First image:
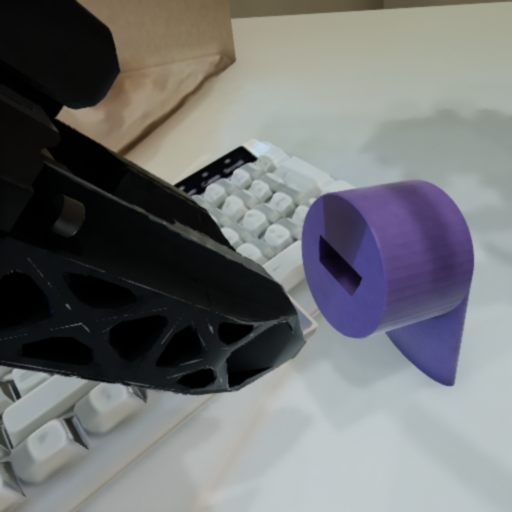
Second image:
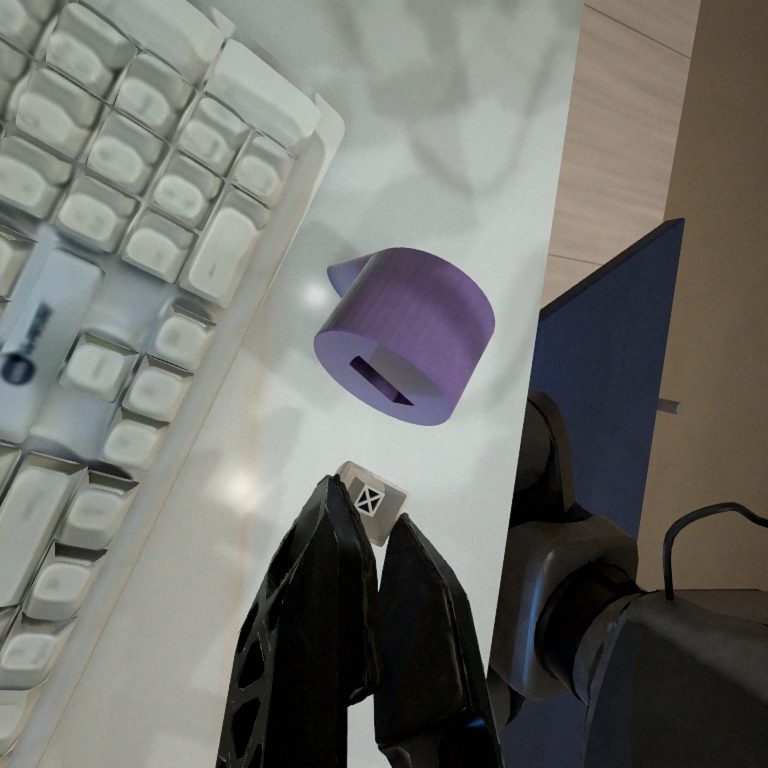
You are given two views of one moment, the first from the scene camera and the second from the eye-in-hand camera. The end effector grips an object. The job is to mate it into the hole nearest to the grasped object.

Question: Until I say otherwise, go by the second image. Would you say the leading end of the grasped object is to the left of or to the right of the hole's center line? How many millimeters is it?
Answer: Right, 12.6 mm
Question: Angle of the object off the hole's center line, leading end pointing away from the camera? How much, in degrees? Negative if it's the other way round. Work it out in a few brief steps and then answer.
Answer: If it were straight, the object would be seen about 78° from end-on
It's seen about 92° from end-on
Its rear end leans 92 - 78 = 14° further from the camera, so its leading end points nearer to the camera
So: -14
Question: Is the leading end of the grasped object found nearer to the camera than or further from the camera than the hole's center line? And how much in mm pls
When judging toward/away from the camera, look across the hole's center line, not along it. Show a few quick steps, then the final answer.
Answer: The second image: leading end at [375, 473], hole at [379, 382]
The first image: leading end at [293, 308], hole at [337, 266]
Let g be the gap along the axis, d the offset away from the second image's camera, and s the offset to the right in the second image
s ≈ 12.6 mm
In the second image it looks 23.5 mm out along the axis: 0.93 g + 0.38 d - 0.02 s = 23.5
In the first image it looks 8.6 mm across the axis (down is positive): 0.97 d + 0.25 s = 8.6
Solving: g = 23.2 mm, d = 5.6 mm
So: Further, 5.6 mm
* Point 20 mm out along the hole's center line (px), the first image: [281, 279]
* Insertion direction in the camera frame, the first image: [0.91, -0.19, 0.37]
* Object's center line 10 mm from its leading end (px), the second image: [358, 504]
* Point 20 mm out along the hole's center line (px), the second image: [345, 438]
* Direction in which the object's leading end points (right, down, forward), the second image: [0.48, -0.86, 0.14]
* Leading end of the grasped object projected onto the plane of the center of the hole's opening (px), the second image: [411, 409]
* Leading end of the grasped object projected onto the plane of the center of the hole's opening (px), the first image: [362, 290]
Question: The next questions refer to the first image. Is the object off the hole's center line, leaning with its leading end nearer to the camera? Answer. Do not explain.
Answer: Yes
